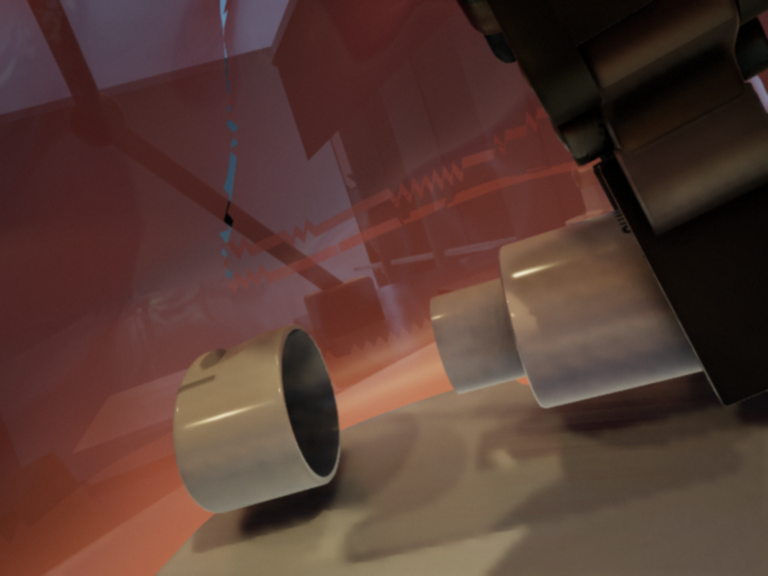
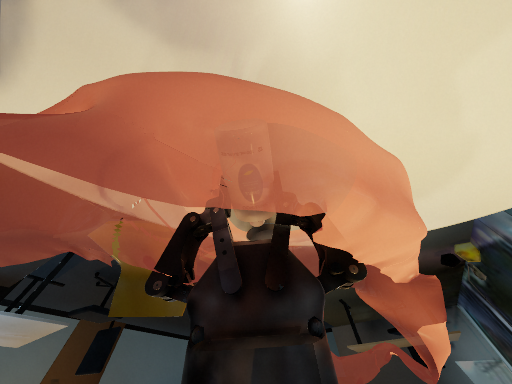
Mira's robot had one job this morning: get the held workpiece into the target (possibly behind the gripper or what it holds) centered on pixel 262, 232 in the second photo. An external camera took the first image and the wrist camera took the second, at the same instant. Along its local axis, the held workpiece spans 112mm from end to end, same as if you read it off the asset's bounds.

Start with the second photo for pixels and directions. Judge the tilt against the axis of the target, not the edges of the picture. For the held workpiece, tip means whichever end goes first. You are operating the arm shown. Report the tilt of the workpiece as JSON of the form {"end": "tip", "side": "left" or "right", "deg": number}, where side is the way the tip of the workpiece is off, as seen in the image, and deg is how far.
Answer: {"end": "tip", "side": "left", "deg": 8.5}
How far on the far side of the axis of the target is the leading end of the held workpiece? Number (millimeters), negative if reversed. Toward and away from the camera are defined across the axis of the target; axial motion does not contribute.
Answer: -2
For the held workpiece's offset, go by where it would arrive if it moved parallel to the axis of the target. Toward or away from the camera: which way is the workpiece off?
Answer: Toward the camera
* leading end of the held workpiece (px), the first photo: [446, 345]
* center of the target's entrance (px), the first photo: [313, 398]
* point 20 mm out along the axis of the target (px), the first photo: [417, 366]
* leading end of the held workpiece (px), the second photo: [257, 220]
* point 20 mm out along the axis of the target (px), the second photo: [258, 222]
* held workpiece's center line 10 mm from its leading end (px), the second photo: [256, 214]
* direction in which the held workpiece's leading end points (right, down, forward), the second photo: [0.13, 0.77, 0.63]
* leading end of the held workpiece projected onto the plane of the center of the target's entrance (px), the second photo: [262, 233]
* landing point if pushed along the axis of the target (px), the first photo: [309, 387]
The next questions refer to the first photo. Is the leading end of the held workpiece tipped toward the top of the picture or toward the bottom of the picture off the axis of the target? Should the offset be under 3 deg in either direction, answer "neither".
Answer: neither
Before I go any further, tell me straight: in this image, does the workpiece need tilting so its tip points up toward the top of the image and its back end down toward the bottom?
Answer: No
